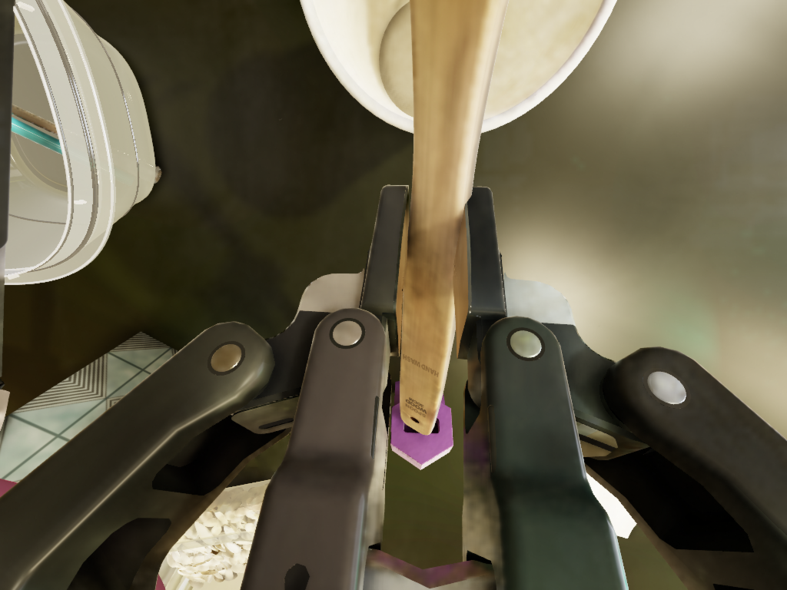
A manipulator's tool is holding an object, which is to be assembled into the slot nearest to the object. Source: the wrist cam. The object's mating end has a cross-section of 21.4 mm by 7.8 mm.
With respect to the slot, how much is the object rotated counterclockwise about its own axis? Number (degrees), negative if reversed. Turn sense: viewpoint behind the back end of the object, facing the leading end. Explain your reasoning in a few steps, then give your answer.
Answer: Across its leading end, its midline runs from [408, 420] to [425, 430]
Matched to the slot, that would run from [407, 424] to [426, 425]
So it's rolled about 29° clockwise
Answer: -29
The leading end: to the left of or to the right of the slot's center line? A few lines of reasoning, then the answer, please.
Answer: Leading end at [416, 425], slot at [421, 425]
Gap along the axis ≈ 1.3 mm
Pushed straight in, it lands at [416, 425]
Its miss has a component of 4.6 px left
Scale that way ≈ 1.54 px/mm
Offset = 4.6 / 1.54 = 3.0 mm
Answer: left
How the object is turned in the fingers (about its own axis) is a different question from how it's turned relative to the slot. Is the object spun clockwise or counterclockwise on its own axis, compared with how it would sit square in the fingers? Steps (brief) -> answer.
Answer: Across its leading end, its midline runs from [408, 420] to [425, 430]
Square in the fingers, that would run from [407, 424] to [426, 425]
So it's rolled about 26° clockwise
Answer: clockwise
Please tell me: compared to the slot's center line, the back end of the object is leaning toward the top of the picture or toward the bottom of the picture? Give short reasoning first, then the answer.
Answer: Leading end at [416, 425]
50 mm back along its center line: [419, 395]
If it were straight, that would be at [418, 402]
The difference has a component of 6.9 px toward the top of the picture
At about 1.93 px/mm, that's 6.9 / 1.93 = 3.6 mm
Its back end leans asin(3.6 / 50) = 4° that way, so its leading end points toward the bottom of the picture
Answer: up
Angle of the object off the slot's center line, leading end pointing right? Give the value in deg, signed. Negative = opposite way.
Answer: -1
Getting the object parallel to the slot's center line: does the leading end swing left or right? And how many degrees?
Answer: right, 1 degree
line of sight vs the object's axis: 17 degrees
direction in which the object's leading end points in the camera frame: [0.03, 0.62, 0.78]
